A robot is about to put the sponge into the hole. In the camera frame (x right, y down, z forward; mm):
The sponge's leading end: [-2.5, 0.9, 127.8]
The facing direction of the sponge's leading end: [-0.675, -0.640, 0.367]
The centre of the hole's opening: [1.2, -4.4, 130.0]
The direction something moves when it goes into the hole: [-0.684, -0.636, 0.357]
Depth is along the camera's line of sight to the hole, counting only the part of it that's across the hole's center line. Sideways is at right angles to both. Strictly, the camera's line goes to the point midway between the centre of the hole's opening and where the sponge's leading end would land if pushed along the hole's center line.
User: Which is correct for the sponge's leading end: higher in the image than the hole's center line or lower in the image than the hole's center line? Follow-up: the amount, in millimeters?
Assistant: 6.4 mm lower
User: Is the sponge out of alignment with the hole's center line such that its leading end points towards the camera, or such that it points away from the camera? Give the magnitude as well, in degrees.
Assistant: 1° away
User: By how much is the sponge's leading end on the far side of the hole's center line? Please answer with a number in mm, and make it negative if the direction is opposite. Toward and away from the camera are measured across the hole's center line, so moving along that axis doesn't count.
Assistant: -1.8
